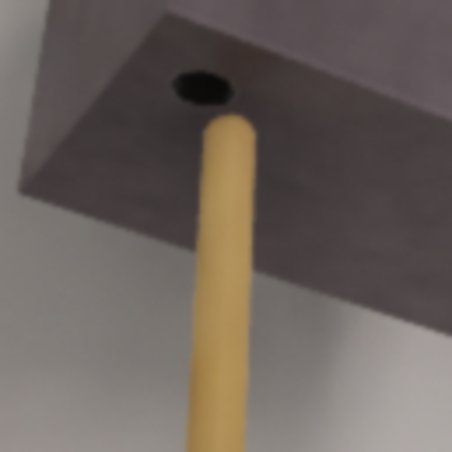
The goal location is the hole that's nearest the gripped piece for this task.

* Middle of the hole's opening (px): (202, 88)
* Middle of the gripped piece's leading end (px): (230, 123)
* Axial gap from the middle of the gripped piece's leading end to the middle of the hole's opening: 3.0 mm
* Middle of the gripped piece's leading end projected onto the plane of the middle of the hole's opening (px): (234, 93)
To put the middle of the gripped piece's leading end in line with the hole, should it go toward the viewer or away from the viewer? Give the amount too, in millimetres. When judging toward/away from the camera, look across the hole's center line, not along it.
0.1 mm away
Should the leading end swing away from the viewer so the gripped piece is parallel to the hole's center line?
No
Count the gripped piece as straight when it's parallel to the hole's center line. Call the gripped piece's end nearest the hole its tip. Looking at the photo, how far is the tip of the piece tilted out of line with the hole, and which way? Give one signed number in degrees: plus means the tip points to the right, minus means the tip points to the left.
-5°
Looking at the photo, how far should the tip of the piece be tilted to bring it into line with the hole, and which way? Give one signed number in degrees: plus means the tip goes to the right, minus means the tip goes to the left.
5°
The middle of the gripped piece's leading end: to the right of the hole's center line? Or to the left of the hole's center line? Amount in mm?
3.0 mm right
